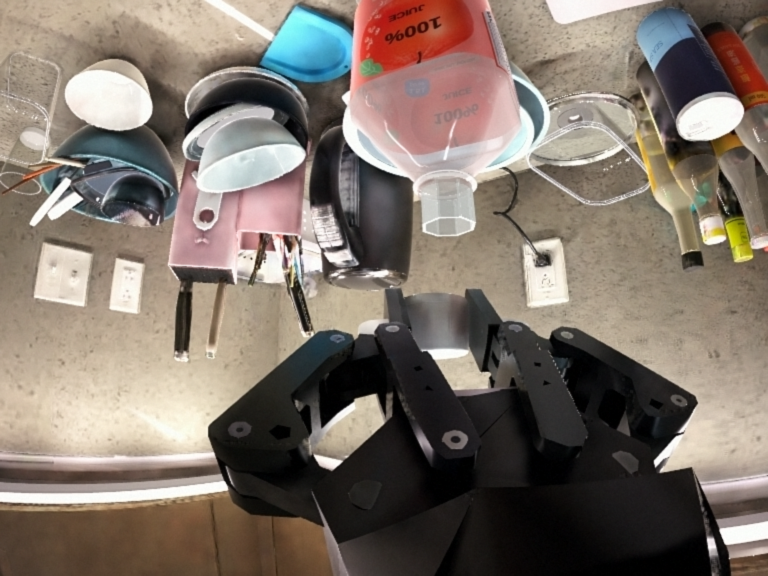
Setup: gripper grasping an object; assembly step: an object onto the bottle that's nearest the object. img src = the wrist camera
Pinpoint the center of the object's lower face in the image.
[431, 302]
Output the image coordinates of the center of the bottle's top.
[448, 227]
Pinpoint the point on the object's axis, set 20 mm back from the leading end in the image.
[433, 346]
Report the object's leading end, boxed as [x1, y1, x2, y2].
[395, 292, 467, 311]
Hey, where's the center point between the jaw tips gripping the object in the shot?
[431, 308]
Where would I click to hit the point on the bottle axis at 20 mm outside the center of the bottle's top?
[451, 267]
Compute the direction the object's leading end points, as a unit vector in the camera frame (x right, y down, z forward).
[0.00, -0.95, 0.31]
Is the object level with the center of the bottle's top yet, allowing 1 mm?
No
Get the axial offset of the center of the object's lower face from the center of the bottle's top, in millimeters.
37.0 mm
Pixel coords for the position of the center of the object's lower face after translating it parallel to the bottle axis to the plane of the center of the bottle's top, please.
[428, 225]
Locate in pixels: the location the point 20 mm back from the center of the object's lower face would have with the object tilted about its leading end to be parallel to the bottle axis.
[432, 347]
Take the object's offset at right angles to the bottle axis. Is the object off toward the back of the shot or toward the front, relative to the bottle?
Toward the front
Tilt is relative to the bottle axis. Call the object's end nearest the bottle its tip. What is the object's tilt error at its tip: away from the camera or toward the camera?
The tip is off by 5.2° away from the camera.
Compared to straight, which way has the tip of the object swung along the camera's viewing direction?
Away from the camera
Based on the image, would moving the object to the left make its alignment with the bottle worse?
Yes
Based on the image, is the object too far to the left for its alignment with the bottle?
Yes
